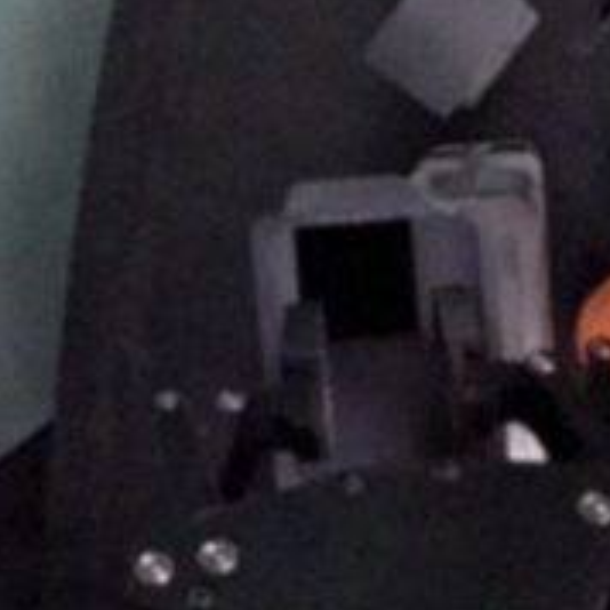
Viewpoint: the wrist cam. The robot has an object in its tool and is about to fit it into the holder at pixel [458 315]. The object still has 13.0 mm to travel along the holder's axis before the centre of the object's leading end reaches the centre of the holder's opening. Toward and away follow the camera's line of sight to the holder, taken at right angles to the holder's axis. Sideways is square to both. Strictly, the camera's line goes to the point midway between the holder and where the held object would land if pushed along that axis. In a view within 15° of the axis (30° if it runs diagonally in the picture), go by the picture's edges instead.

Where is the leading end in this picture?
[354, 260]

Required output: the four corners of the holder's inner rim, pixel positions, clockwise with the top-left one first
[389, 237], [516, 229], [525, 390], [402, 394]

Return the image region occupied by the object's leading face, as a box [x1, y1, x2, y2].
[286, 173, 421, 344]

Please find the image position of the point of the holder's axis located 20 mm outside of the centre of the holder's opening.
[453, 333]

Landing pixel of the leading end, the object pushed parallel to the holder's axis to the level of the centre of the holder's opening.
[362, 251]

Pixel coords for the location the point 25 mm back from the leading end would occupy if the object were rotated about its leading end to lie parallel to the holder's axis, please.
[338, 279]

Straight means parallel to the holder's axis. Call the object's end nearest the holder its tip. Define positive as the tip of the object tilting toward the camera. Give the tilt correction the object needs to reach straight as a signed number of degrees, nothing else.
11

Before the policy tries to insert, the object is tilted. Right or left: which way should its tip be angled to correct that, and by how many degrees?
Right, 11 degrees

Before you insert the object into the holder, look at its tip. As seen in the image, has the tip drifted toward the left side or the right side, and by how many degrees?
The left side, 11 degrees

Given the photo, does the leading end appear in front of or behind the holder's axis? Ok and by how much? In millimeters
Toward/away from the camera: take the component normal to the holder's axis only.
5.0 mm in front

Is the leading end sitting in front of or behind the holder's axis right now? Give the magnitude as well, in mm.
5.0 mm in front
